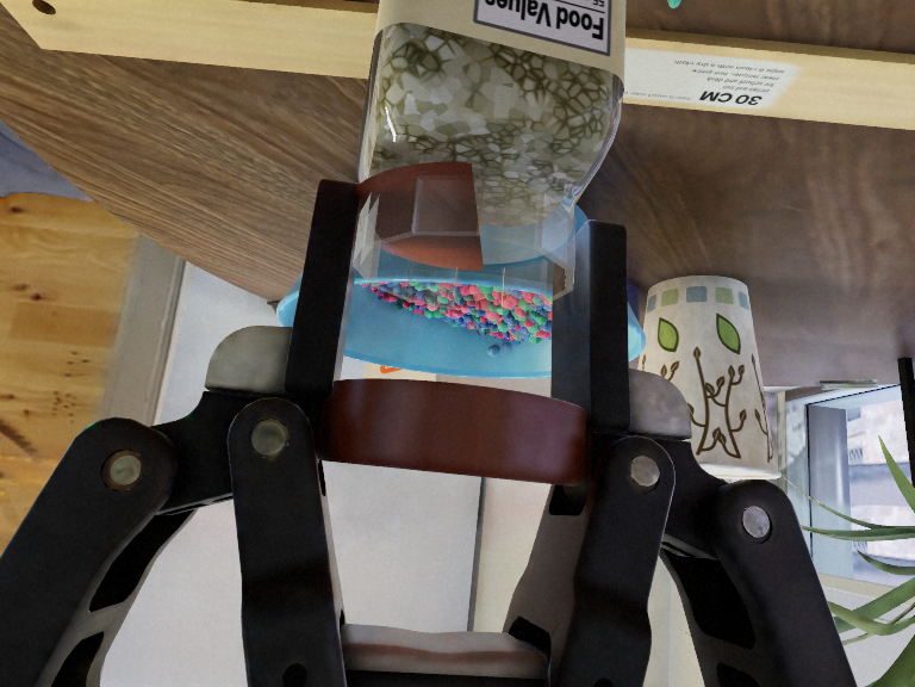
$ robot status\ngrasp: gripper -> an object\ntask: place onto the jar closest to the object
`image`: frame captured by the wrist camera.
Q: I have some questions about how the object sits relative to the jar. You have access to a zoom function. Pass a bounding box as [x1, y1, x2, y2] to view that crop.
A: [240, 120, 650, 530]
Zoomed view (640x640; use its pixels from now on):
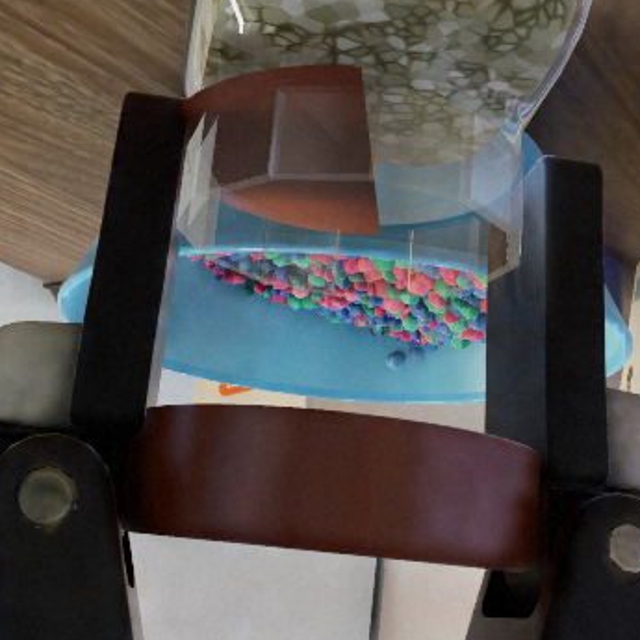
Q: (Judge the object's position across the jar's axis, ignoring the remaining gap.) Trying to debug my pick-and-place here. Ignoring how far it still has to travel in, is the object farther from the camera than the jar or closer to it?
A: Farther
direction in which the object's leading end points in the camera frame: [0.09, -0.97, 0.21]
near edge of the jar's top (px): [356, 173]
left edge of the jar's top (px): [178, 230]
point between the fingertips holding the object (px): [355, 148]
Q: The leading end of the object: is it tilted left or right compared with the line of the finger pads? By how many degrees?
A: 1° right
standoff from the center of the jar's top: 21 mm
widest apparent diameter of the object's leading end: 411 px
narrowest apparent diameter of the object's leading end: 48 px
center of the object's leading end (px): [334, 438]
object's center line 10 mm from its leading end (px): [325, 530]
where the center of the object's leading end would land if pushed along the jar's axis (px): [349, 256]
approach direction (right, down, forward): [0.08, -0.97, 0.24]
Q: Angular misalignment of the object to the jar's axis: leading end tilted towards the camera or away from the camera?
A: towards
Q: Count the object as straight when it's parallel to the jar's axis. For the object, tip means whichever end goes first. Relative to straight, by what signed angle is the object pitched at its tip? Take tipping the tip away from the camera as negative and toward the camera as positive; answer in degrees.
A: +2°
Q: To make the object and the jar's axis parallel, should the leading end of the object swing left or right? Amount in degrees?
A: 1° left
